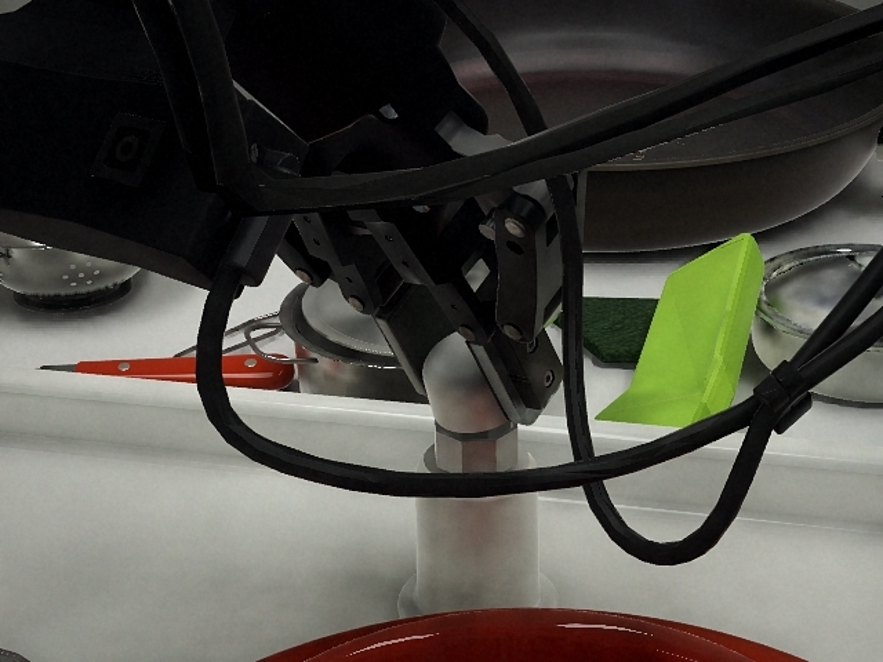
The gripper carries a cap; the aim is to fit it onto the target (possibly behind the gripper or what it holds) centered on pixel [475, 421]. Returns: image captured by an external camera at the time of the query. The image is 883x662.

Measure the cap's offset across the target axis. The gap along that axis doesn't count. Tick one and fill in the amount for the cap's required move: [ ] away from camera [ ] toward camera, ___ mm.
Away from camera, 2.0 mm
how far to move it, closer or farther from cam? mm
farther, 2.0 mm
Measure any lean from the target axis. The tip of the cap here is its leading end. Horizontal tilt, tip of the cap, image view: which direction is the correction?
Left
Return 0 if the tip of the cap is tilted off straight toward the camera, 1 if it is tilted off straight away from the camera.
1
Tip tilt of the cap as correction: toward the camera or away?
As correction, the tip should be tilted 12° toward the camera.
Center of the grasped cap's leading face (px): (483,396)
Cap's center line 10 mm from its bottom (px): (473,371)
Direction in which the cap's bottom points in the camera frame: [0.30, 0.76, 0.58]
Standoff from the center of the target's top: 9.6 mm
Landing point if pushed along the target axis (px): (483,424)
